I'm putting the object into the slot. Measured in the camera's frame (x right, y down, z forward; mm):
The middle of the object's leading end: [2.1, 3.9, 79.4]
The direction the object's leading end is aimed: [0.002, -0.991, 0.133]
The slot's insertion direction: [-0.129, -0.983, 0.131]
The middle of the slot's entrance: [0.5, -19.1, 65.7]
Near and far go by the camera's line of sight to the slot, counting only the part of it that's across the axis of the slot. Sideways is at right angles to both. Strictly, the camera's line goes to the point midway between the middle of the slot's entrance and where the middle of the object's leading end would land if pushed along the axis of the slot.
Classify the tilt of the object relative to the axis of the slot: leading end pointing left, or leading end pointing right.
Right
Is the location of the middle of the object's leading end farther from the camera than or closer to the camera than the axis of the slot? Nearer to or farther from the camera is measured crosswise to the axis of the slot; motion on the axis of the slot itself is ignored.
Farther
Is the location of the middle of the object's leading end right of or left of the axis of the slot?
Left
